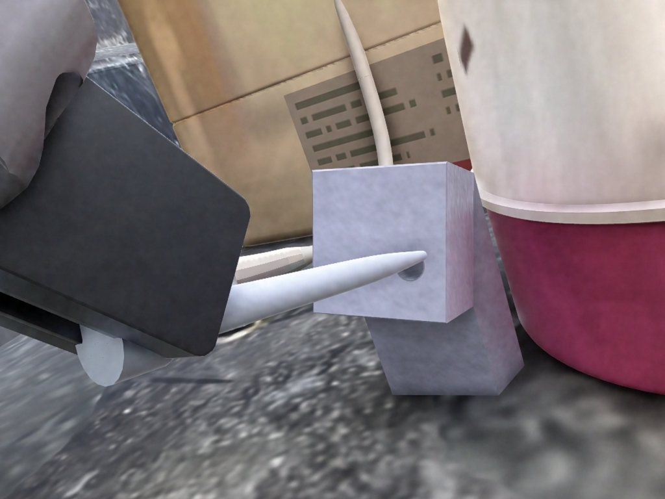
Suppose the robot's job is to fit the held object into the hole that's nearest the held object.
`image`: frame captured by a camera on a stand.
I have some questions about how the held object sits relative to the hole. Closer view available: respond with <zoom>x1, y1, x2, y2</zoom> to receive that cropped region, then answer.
<zoom>340, 200, 500, 360</zoom>
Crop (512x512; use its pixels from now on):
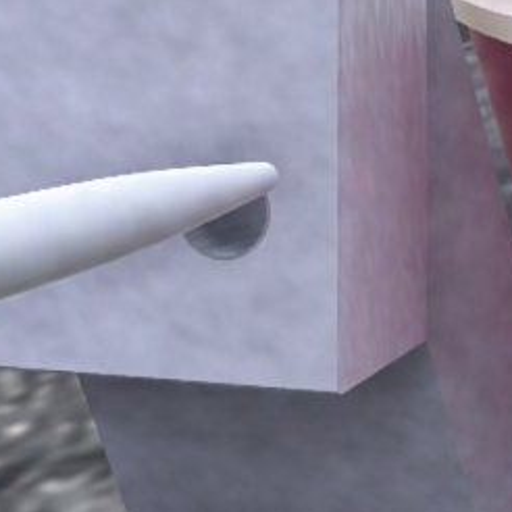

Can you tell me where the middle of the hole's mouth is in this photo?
[222, 211]

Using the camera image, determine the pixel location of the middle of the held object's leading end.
[264, 177]

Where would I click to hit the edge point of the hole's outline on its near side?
[266, 202]

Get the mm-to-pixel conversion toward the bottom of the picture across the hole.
11.6

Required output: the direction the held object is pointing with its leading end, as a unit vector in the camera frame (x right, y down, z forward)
[0.57, -0.11, 0.82]

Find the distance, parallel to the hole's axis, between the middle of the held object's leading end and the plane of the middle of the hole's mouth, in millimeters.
10.0 mm

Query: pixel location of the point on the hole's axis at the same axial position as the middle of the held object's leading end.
[182, 219]

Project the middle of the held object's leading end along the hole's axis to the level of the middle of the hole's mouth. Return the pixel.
[300, 171]

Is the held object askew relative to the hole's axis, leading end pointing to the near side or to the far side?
Near side

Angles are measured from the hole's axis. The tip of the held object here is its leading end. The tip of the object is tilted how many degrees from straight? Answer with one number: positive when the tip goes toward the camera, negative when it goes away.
+8.2°

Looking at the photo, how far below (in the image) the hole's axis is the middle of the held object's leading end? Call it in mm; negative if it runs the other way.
-2.1

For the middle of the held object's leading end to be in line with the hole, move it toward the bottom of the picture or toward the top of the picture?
Down

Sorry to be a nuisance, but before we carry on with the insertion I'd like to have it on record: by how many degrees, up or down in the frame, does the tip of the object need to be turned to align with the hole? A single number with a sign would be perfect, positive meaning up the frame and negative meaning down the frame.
-2.3°

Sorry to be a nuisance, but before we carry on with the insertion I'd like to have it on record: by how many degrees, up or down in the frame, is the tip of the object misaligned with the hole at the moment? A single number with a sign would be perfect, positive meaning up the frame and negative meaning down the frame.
+2.3°

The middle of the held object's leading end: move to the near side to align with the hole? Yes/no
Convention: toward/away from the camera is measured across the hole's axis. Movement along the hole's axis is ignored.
No

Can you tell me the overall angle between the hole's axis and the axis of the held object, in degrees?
8.6 deg

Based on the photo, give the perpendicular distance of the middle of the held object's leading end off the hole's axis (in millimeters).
7.7 mm
